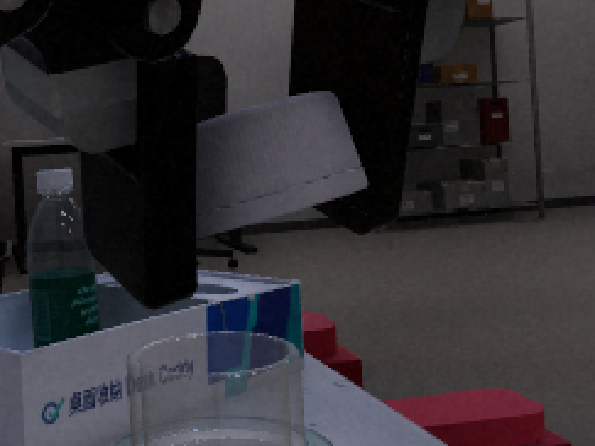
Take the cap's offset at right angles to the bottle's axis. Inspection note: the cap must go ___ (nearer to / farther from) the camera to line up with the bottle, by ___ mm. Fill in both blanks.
Nearer to, 5.6 mm
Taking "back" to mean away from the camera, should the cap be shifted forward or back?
forward
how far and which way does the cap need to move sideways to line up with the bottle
8.8 mm left
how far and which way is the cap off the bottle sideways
8.8 mm right
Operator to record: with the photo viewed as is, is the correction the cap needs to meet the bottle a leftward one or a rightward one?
Leftward
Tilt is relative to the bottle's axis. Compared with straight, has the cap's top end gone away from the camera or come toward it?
Away
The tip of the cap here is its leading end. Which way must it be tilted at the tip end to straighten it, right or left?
left
